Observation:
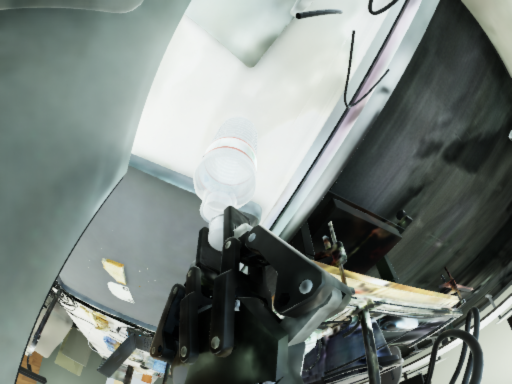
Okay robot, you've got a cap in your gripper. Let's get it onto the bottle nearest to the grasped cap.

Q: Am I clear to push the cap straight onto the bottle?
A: Not yet. Tilt the cap's rear end 4° left and 3° to the far side, pivoting on its leading end. Move the cap 9.6 mm left and 8.6 mm to the near side. Then push it straight on.
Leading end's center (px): (225, 226)
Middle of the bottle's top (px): (216, 212)
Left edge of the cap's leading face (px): (209, 223)
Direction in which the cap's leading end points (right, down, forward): [-0.06, -0.52, 0.85]
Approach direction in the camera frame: [0.02, -0.55, 0.84]
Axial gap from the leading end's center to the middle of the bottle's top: 3.8 mm
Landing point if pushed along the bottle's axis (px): (226, 223)
